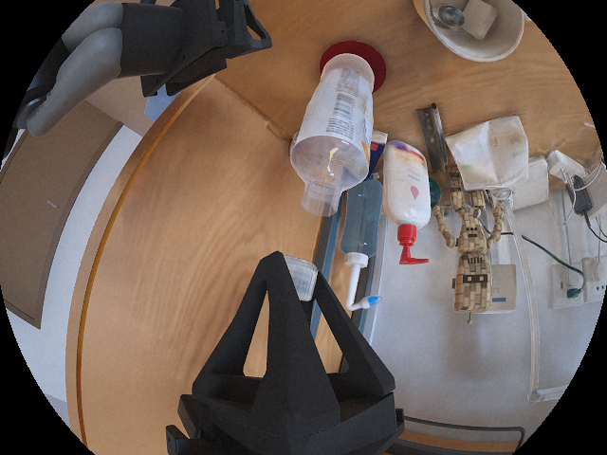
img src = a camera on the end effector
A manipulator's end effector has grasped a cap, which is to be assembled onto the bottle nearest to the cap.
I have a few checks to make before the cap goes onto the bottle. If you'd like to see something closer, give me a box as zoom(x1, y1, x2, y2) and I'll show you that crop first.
zoom(220, 150, 370, 300)
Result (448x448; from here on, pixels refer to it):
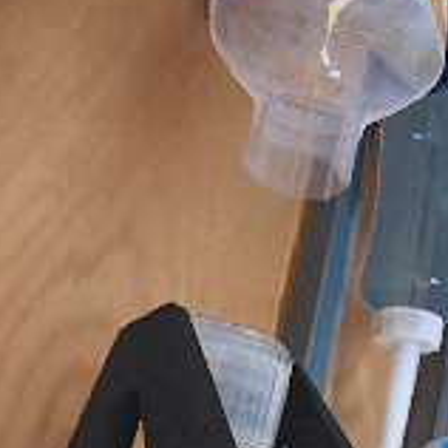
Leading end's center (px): [217, 335]
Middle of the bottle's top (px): [294, 174]
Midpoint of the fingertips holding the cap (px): [215, 344]
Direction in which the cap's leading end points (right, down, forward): [0.22, -0.90, 0.38]
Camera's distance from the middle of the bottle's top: 13.8 cm
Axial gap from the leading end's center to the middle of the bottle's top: 39.8 mm
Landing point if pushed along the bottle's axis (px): [265, 152]
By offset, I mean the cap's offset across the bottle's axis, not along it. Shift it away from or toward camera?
Away
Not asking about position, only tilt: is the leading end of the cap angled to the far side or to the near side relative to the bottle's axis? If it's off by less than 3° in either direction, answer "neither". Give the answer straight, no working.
neither
